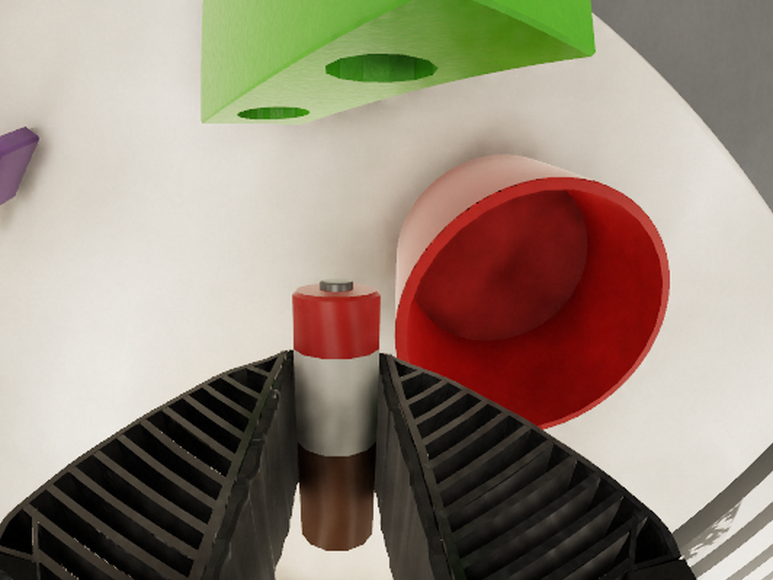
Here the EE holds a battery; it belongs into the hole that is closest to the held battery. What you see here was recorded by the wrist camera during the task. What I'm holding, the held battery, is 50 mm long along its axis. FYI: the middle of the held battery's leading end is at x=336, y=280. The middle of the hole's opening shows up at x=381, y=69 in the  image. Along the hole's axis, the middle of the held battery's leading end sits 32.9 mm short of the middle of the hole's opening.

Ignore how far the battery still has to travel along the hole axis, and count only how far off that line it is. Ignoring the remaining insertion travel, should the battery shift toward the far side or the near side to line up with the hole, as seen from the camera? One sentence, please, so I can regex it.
It should shift toward the near side.
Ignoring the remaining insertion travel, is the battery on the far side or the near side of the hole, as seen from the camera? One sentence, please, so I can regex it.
It is on the far side.
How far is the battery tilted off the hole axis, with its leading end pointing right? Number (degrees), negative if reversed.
+1
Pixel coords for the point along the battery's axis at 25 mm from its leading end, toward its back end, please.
x=336, y=421
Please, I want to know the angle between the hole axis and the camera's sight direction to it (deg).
74
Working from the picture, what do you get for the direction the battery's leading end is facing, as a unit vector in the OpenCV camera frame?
[0.00, -0.96, -0.27]
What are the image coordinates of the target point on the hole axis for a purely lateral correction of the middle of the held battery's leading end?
x=382, y=283
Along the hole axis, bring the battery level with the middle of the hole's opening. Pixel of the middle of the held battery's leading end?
x=333, y=75
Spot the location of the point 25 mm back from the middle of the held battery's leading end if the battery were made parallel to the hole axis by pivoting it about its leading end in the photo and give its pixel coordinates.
x=338, y=420
